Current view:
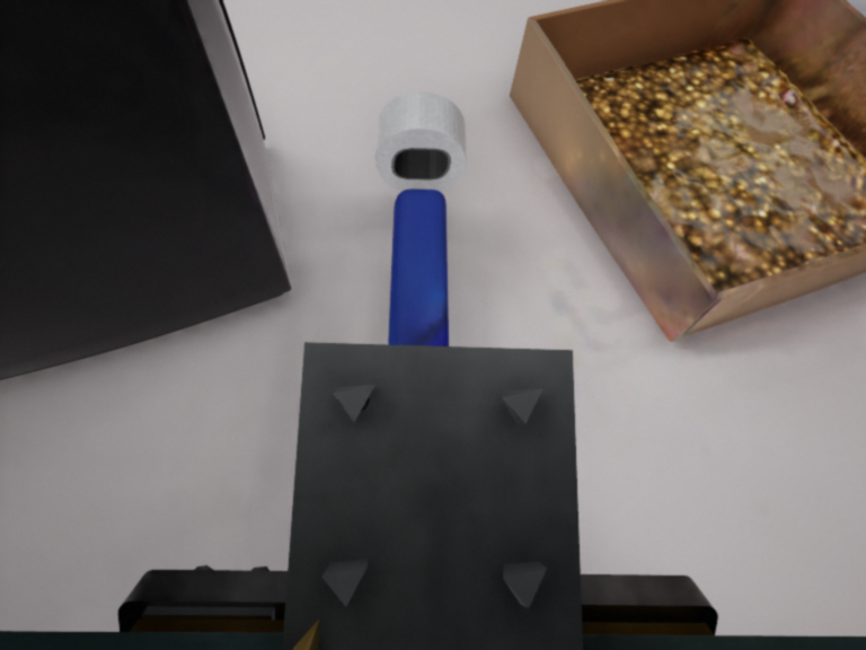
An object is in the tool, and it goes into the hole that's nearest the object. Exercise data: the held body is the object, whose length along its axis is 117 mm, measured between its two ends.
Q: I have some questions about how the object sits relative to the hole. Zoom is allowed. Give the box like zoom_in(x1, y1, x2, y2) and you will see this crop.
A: zoom_in(310, 80, 590, 360)
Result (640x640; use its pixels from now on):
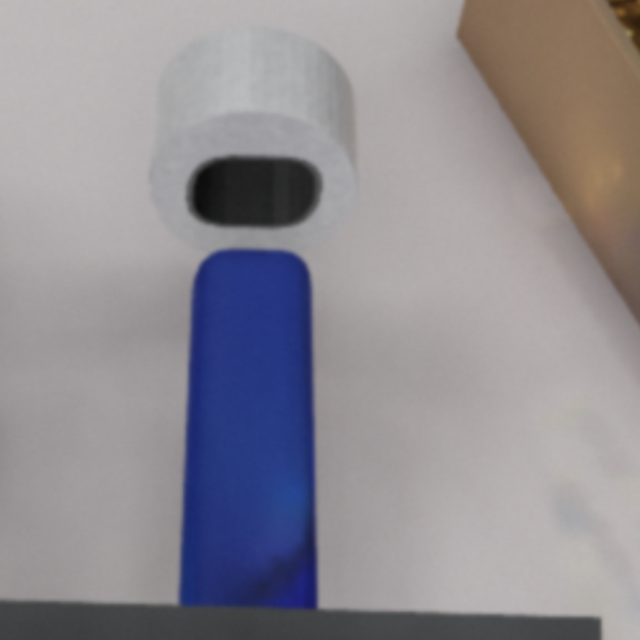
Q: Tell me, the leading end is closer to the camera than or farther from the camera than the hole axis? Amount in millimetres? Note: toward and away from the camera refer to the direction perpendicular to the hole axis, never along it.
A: 6.4 mm farther
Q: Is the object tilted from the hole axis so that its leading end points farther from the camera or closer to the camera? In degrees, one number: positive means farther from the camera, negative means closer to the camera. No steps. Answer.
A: 1
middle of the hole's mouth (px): (253,193)
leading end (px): (251,263)
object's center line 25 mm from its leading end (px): (250,389)
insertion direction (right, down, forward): [-0.01, -0.89, 0.46]
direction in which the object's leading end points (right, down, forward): [0.00, -0.88, 0.48]
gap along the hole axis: 8.8 mm
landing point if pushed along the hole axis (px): (251,221)
